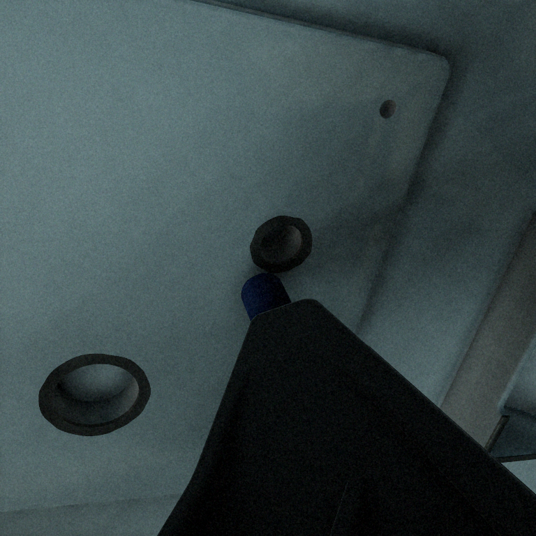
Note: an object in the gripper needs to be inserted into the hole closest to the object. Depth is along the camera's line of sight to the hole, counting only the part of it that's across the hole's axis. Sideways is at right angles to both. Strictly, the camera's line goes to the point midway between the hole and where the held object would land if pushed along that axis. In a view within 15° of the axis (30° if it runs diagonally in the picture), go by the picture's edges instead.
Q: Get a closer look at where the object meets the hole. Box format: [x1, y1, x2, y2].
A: [140, 170, 330, 360]
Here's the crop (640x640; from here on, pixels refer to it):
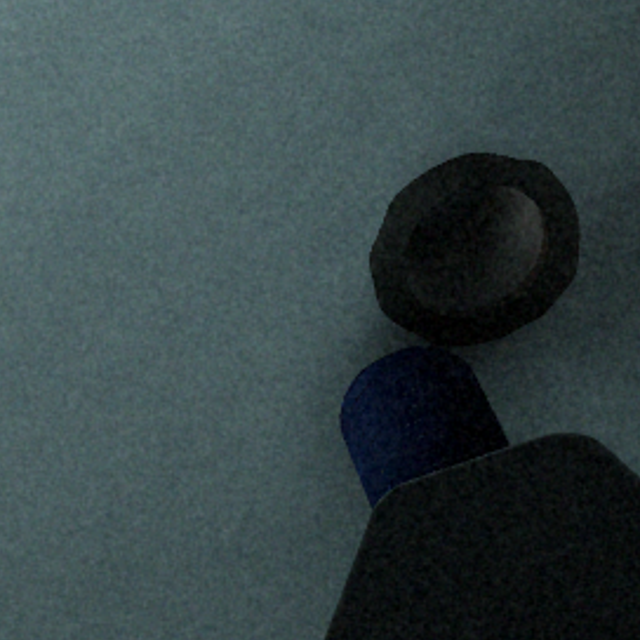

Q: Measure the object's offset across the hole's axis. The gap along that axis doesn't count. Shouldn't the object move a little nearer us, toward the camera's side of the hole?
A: Yes

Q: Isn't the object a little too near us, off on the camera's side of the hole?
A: No

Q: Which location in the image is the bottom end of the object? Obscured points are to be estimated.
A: [407, 402]

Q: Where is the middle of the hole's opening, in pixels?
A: [477, 252]

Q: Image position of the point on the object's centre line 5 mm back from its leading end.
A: [429, 452]

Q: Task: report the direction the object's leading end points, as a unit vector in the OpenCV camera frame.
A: [-0.25, -0.52, 0.82]

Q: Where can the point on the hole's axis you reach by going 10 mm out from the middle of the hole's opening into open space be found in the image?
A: [536, 340]

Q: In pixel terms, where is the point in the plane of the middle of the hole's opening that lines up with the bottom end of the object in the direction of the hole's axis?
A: [382, 356]
